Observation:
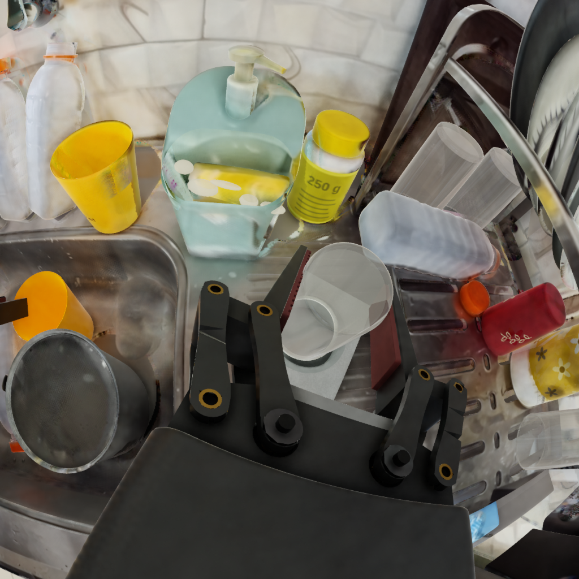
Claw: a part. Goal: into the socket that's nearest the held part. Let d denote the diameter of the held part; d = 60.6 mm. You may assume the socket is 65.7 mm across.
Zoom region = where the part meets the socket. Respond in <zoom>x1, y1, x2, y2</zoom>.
<zoom>230, 230, 420, 420</zoom>
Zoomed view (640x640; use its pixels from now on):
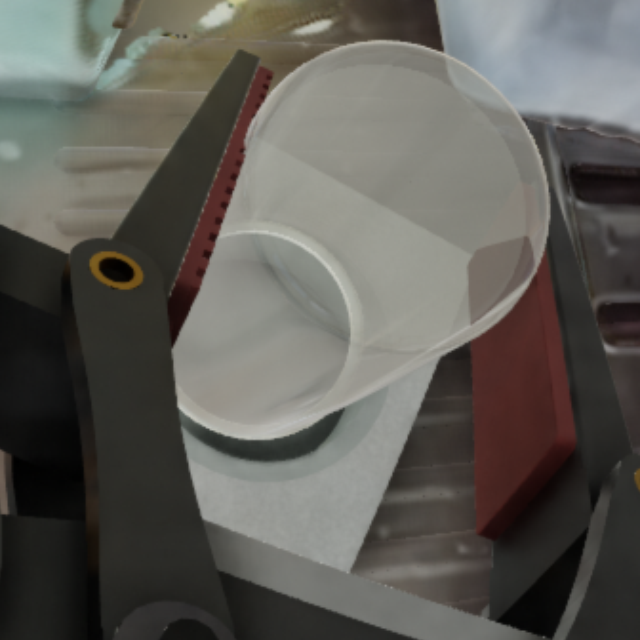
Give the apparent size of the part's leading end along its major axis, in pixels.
220
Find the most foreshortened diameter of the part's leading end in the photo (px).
213
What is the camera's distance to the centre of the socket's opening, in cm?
27.6 cm
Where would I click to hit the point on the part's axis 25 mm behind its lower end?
(272, 312)
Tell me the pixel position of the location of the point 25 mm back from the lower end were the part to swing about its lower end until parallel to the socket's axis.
(278, 300)
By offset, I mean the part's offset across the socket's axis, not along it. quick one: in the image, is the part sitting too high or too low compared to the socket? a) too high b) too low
a
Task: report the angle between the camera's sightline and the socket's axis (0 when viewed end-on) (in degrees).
22
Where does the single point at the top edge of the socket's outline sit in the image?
(260, 235)
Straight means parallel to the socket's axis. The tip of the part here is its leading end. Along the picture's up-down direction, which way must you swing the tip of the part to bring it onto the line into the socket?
Downward
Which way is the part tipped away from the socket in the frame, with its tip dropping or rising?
rising
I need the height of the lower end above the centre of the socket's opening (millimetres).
4.9
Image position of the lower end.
(254, 328)
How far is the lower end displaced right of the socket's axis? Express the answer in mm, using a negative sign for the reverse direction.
-3.5
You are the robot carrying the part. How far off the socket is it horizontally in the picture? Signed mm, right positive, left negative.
-3.5 mm
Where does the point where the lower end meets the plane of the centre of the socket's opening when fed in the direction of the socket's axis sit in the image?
(250, 334)
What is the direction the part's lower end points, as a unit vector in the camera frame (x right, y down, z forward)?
[-0.13, 0.29, 0.95]
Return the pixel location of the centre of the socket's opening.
(262, 344)
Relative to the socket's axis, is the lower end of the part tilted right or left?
Right
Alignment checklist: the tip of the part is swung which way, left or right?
right
